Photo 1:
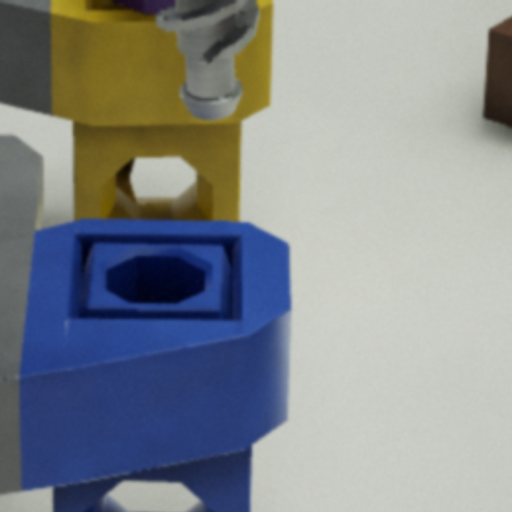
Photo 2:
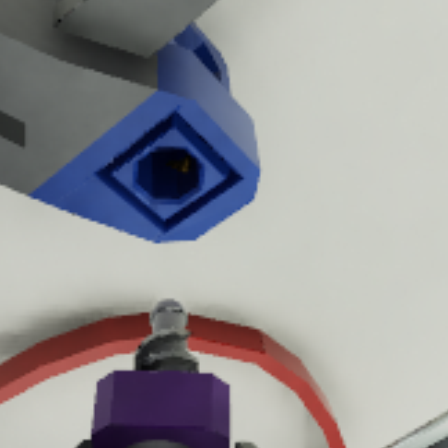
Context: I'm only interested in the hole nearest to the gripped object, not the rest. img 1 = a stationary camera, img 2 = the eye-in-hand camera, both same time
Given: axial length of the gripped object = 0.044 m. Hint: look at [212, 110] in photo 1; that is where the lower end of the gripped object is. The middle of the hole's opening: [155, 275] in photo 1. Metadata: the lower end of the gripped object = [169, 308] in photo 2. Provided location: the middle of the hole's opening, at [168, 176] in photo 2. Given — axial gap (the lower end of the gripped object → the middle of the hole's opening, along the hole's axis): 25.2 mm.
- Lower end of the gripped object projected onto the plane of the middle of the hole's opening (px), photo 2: [164, 214]
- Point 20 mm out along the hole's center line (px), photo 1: [156, 124]
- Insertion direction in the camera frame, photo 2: [-0.03, -0.80, 0.60]
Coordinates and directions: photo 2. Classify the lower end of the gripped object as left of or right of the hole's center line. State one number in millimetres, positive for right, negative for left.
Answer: -1.1
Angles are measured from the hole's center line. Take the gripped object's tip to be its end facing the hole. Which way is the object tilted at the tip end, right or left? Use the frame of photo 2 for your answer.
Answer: Right
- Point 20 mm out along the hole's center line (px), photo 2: [172, 250]
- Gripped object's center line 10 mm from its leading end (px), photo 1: [208, 32]
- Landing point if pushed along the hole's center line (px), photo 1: [209, 303]
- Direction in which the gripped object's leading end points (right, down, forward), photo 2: [0.04, -0.79, 0.61]
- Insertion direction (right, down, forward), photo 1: [0.04, 0.84, 0.55]
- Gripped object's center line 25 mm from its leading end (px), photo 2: [163, 419]
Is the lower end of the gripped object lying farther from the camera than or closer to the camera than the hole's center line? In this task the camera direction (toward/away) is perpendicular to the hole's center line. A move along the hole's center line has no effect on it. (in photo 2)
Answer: Farther
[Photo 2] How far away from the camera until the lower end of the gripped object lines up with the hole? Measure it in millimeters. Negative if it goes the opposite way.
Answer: -9.2
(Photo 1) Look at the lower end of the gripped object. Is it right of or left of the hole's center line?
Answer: Right
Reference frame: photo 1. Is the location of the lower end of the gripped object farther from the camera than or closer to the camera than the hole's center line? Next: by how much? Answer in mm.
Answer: Closer, 6.7 mm
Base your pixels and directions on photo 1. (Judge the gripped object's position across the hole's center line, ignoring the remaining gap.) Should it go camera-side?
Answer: No.
